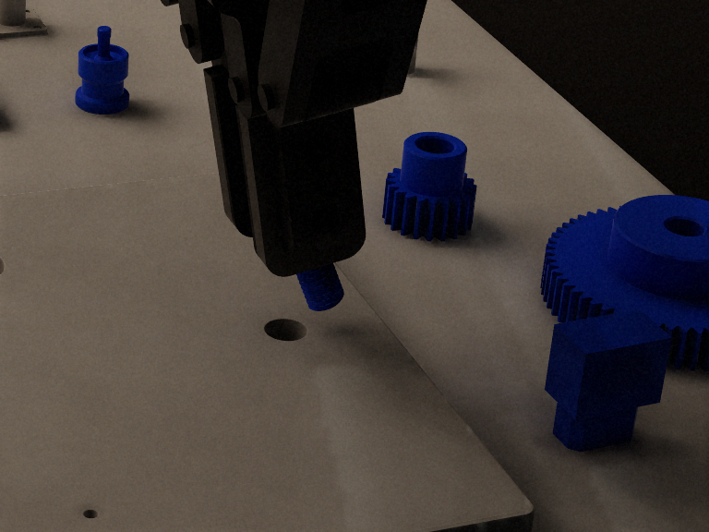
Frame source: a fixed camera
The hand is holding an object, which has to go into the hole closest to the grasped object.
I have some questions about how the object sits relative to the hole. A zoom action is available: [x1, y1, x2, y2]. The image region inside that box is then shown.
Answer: [230, 210, 400, 380]
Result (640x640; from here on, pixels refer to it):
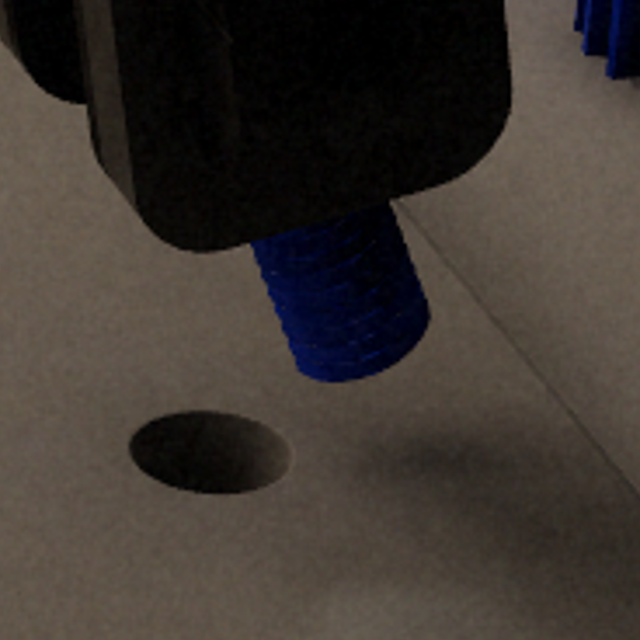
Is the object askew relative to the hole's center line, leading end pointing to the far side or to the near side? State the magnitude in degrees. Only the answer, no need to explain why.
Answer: Far side, 8°
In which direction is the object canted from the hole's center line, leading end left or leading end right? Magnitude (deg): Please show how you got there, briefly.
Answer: Leading end at (363, 337)
10 mm back along its center line: (310, 199)
If it were straight, that would be at (376, 181)
The difference has a component of 64.5 px left
At about 17.92 px/mm, that's 64.5 / 17.92 = 3.6 mm
Its upper end leans asin(3.6 / 10) = 21° that way, so its leading end points right
Answer: Right, 21°
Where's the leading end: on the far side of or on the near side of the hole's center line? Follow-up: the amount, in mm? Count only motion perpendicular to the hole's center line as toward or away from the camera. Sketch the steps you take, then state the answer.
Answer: Leading end at (363, 337), hole at (211, 450)
Gap along the axis ≈ 6.1 mm
Pushed straight in, it lands at (354, 431)
Its miss has a component of 31.6 px to the far side
Scale that way ≈ 8.87 px/mm
Offset = 31.6 / 8.87 = 3.6 mm
Answer: Far side, 3.6 mm
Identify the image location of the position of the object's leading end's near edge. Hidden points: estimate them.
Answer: (363, 381)
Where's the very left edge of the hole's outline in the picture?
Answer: (131, 444)
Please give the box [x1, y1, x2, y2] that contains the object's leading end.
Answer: [294, 290, 432, 384]
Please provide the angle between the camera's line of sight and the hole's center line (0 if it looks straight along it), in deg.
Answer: 60°
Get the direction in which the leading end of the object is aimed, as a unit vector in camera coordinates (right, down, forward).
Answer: [0.28, 0.78, 0.56]
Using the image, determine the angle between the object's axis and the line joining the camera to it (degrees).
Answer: 55°
